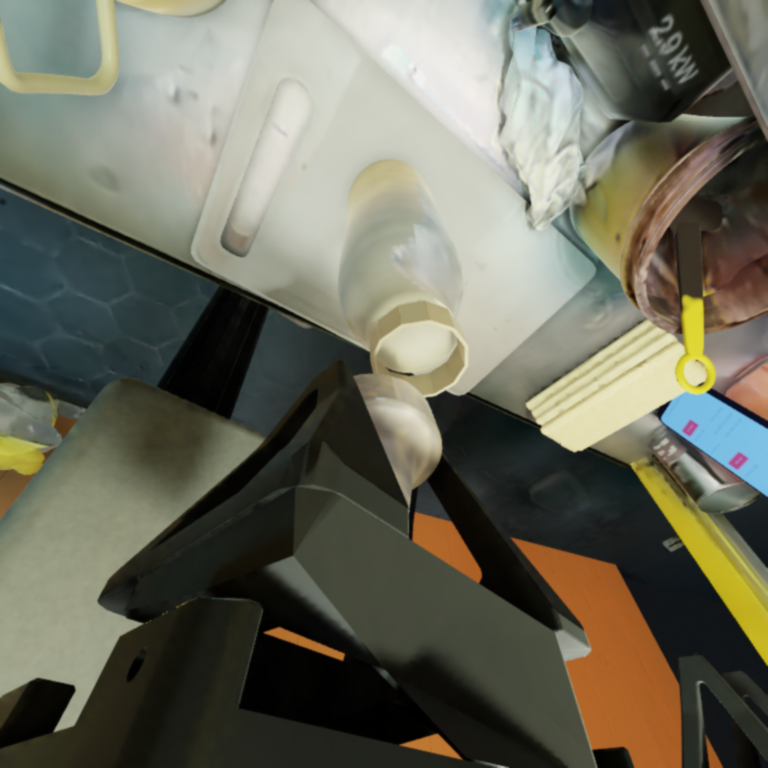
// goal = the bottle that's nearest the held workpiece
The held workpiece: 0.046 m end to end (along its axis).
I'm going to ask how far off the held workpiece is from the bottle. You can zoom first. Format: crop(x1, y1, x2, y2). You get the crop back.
crop(220, 210, 580, 570)
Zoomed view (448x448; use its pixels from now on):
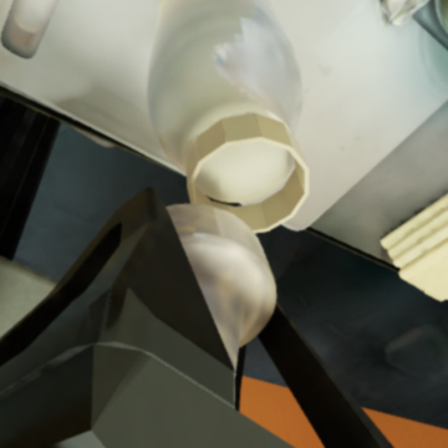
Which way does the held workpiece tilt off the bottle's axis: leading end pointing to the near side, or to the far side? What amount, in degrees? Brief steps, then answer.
If it were straight, the held workpiece would be seen about 47° from end-on
It's seen about 38° from end-on
Its back end leans 47 - 38 = 9° to the near side, so its leading end points to the far side
Answer: far side, 9°
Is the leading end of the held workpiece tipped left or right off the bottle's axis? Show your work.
Leading end at [189, 265]
10 mm back along its center line: [192, 287]
If it were straight, that would be at [191, 291]
The difference has a component of 1.9 px right
At about 3.64 px/mm, that's 1.9 / 3.64 = 0.5 mm
Its back end leans asin(0.5 / 10) = 3° that way, so its leading end points left
Answer: left
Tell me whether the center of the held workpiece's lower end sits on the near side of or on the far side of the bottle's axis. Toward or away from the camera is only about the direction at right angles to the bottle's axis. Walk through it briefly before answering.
Leading end at [189, 265], bottle at [249, 190]
Gap along the axis ≈ 22.2 mm
Pushed straight on, it lands at [187, 215]
Its miss has a component of 16.6 px to the far side
Scale that way ≈ 2.38 px/mm
Offset = 16.6 / 2.38 = 7.0 mm
Answer: far side
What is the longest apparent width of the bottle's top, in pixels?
121 px
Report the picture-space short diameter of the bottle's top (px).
94 px
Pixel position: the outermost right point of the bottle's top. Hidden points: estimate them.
[310, 182]
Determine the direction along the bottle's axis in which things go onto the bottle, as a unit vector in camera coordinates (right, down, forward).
[-0.06, -0.66, 0.75]
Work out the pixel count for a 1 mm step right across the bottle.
3.2
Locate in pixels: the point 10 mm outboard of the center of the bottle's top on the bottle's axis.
[253, 211]
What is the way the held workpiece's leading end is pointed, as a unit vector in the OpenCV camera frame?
[-0.09, -0.52, 0.85]
